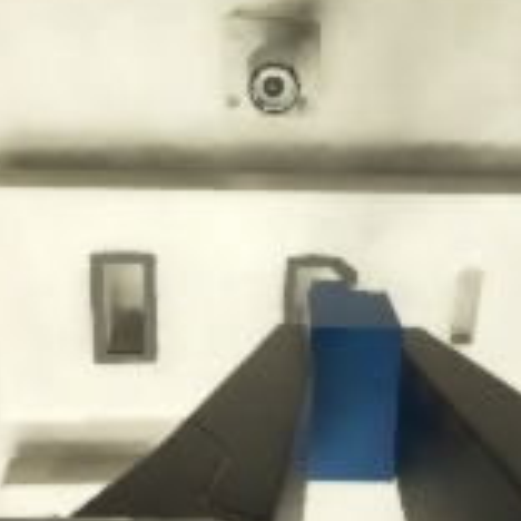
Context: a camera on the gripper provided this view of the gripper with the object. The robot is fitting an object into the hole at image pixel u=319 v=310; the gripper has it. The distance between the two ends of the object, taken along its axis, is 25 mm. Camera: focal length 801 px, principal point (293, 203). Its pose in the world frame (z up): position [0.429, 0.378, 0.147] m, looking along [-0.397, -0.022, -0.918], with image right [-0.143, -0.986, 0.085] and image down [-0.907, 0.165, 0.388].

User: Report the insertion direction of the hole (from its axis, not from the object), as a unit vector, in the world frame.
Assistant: [0.00, 0.00, -1.00]
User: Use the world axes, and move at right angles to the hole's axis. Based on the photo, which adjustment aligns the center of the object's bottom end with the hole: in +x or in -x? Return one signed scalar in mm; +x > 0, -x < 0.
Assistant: -11
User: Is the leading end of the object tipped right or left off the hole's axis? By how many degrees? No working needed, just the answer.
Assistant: Right, 1.0°
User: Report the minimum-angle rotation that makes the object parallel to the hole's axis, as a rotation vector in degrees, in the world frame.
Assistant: [2, -11, 0]
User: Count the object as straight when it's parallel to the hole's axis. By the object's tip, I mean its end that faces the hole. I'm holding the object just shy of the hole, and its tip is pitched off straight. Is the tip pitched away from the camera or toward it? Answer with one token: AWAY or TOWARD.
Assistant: AWAY
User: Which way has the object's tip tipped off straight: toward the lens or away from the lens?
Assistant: Away from the lens, by 11.6°.
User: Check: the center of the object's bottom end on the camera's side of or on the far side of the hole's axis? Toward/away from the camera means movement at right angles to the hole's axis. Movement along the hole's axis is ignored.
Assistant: Camera's side
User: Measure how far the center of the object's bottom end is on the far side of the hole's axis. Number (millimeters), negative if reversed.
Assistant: -11
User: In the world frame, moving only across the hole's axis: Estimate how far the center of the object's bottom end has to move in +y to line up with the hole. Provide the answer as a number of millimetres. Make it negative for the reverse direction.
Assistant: 1
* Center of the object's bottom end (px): (337, 333)
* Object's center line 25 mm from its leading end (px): (353, 405)
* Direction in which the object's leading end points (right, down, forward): [-0.02, -0.21, 0.98]
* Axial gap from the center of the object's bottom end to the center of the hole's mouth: 26 mm
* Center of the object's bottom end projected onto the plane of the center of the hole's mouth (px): (319, 259)
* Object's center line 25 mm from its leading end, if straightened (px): (364, 438)
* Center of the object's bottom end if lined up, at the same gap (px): (337, 390)
